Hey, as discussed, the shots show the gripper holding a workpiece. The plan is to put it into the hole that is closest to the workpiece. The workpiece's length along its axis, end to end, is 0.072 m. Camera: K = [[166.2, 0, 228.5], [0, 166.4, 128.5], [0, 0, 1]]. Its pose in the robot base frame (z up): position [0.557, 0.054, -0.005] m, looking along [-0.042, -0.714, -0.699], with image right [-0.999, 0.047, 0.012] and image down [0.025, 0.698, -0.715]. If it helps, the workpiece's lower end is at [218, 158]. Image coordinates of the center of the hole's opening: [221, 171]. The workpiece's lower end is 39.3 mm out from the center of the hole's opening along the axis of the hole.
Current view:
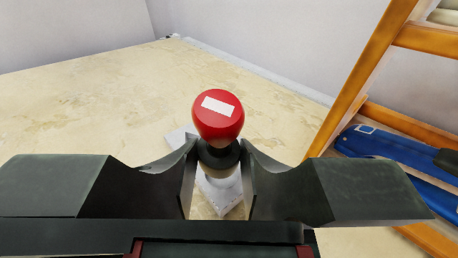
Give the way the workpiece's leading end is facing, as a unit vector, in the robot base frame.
[0.00, -0.20, -0.98]
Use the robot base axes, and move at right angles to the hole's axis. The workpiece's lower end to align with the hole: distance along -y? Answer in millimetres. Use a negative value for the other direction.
10
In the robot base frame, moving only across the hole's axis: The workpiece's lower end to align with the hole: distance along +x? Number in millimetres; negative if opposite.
-2
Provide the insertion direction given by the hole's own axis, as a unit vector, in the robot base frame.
[0.00, 0.00, -1.00]
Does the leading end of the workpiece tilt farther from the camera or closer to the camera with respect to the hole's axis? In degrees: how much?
Farther, 11°
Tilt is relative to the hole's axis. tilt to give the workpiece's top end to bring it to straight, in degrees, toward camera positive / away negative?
-11°
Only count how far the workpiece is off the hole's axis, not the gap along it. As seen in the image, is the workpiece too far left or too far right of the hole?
Too far left
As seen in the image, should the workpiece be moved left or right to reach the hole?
Right
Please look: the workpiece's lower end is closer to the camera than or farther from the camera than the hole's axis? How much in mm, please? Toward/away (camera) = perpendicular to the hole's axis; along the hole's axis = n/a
Closer, 10 mm
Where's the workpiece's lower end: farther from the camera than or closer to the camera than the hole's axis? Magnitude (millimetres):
Closer, 10 mm
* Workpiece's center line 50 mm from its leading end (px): [216, 128]
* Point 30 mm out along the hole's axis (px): [220, 156]
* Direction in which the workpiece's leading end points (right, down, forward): [-0.02, 0.57, 0.82]
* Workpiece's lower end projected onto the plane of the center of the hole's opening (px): [219, 179]
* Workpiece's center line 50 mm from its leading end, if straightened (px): [216, 118]
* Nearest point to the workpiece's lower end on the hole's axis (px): [220, 150]
